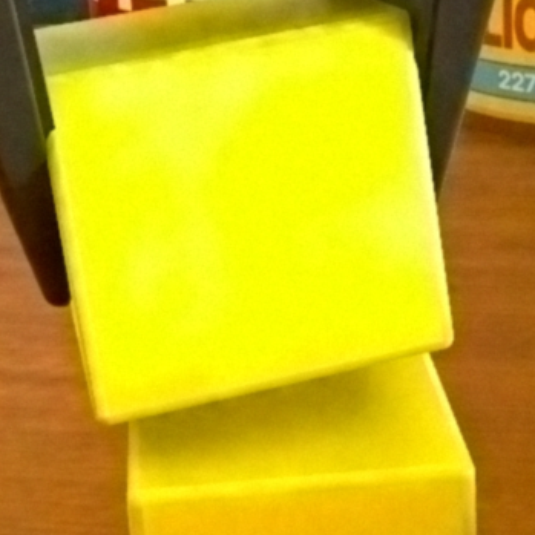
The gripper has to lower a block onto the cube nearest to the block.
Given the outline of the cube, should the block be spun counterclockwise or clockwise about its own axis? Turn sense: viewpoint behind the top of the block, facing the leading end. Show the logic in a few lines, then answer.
Across its leading end, its midline runs from x=82, y=370 to x=409, y=299
Matched to the cube, that would run from x=82, y=362 to x=414, y=306
So it's rolled about 8° counterclockwise
Final answer: Clockwise
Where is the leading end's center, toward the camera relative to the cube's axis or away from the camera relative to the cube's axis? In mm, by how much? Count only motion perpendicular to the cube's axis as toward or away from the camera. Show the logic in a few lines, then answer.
Leading end at x=249, y=334, cube at x=286, y=396
Gap along the axis ≈ 5.4 mm
Pushed straight on, it lands at x=252, y=388
Its miss has a component of 10.8 px away from the camera
Scale that way ≈ 5.19 px/mm
Offset = 10.8 / 5.19 = 2.1 mm
Final answer: Away, 2.1 mm
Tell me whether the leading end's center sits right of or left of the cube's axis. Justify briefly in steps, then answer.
Leading end at x=249, y=334, cube at x=286, y=396
Gap along the axis ≈ 5.4 mm
Pushed straight on, it lands at x=252, y=388
Its miss has a component of 34.0 px left
Scale that way ≈ 10.94 px/mm
Offset = 34.0 / 10.94 = 3.1 mm
Final answer: Left
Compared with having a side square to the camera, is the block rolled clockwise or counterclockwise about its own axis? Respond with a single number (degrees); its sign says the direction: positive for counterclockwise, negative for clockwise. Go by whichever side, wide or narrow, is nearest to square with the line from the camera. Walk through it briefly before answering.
Across its leading end, its midline runs from x=82, y=370 to x=409, y=299
Square to the camera, that would run from x=82, y=362 to x=414, y=306
So it's rolled about 8° counterclockwise
Final answer: 8
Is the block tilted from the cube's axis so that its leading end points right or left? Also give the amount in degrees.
Right, 6 degrees
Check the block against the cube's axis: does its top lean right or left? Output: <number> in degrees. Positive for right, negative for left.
-6
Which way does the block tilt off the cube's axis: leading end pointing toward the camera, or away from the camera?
Toward
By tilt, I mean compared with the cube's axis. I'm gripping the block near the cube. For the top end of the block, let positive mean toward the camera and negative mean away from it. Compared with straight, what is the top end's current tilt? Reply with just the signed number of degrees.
-5
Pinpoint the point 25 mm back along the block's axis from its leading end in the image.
x=205, y=67
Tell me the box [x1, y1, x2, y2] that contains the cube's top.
[124, 314, 480, 499]
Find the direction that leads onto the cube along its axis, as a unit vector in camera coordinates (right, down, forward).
[0.05, 0.96, 0.27]
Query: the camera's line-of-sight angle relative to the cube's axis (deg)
62 degrees
